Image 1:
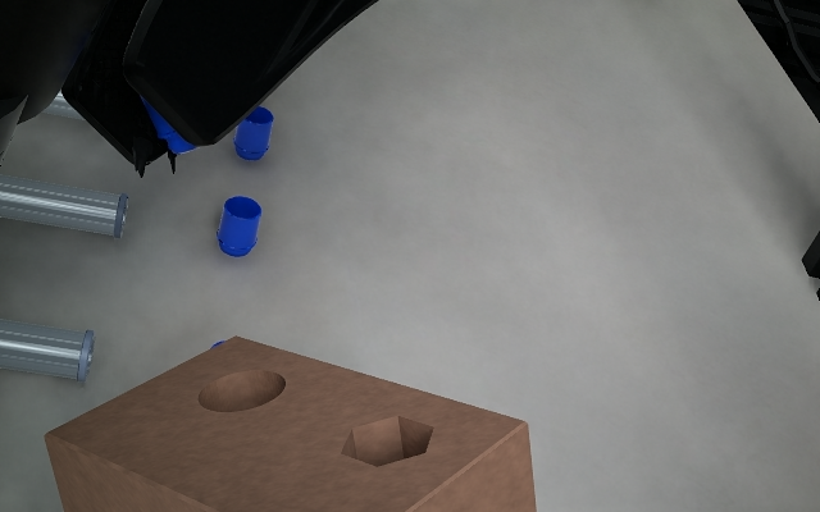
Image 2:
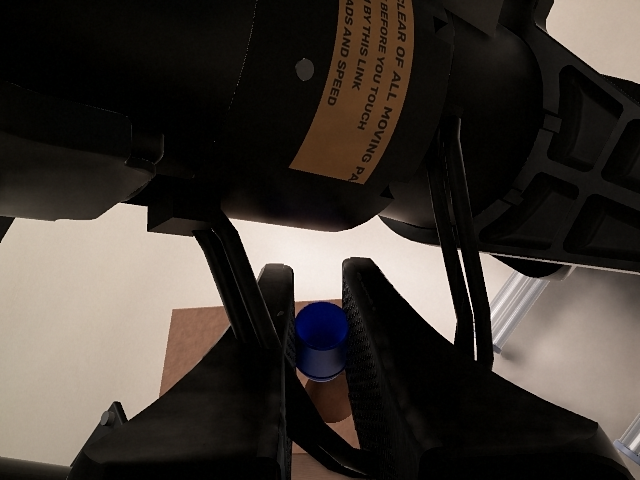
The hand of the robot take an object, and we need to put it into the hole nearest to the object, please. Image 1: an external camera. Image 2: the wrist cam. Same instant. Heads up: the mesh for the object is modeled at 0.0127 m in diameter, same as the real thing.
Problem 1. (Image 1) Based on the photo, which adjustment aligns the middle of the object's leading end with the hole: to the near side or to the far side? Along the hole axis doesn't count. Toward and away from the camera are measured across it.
Near side
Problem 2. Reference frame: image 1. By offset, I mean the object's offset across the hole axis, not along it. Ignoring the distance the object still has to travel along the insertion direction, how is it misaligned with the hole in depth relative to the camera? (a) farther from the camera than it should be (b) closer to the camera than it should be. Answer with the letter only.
a
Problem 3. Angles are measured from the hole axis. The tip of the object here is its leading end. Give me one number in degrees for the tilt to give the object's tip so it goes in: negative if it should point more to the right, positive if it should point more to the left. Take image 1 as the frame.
+15°
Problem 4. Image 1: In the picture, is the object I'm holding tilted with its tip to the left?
No
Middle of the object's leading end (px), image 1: (198, 143)
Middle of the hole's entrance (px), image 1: (242, 390)
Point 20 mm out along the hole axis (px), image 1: (224, 298)
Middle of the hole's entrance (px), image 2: (331, 393)
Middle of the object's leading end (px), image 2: (321, 361)
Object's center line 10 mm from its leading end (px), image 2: (321, 340)
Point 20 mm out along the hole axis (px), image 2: (319, 374)
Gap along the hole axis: 48.8 mm
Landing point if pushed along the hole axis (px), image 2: (352, 411)
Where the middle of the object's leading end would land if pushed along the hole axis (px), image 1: (243, 372)
